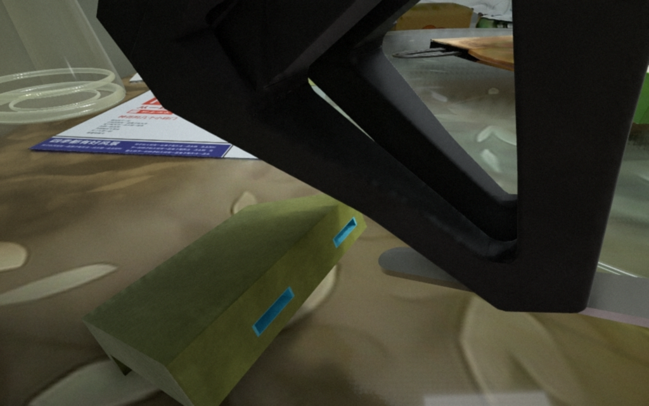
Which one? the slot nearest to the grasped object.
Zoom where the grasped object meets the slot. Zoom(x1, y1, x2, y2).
zoom(300, 180, 440, 320)
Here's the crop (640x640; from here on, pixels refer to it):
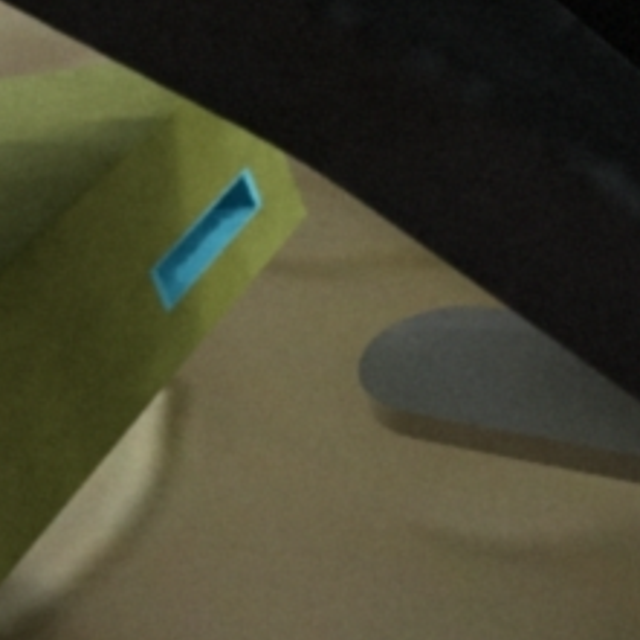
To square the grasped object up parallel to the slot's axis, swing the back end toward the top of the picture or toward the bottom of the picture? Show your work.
Leading end at (371, 357)
10 mm back along its center line: (529, 382)
If it were straight, that would be at (528, 360)
The difference has a component of 22.3 px toward the bottom of the picture
At about 18.34 px/mm, that's 22.3 / 18.34 = 1.2 mm
Its back end leans asin(1.2 / 10) = 7° that way, so its leading end points toward the top of the picture
So: Up
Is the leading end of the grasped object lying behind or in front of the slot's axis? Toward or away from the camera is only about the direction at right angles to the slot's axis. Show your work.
Leading end at (371, 357), slot at (208, 236)
Gap along the axis ≈ 11.3 mm
Pushed straight in, it lands at (219, 354)
Its miss has a component of 8.4 px away from the viewer
Scale that way ≈ 9.11 px/mm
Offset = 8.4 / 9.11 = 0.9 mm
So: Behind
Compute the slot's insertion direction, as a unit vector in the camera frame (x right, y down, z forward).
[-0.76, 0.10, 0.64]
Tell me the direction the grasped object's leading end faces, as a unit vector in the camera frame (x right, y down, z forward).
[-0.77, -0.03, 0.64]
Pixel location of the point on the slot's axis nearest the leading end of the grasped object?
(358, 229)
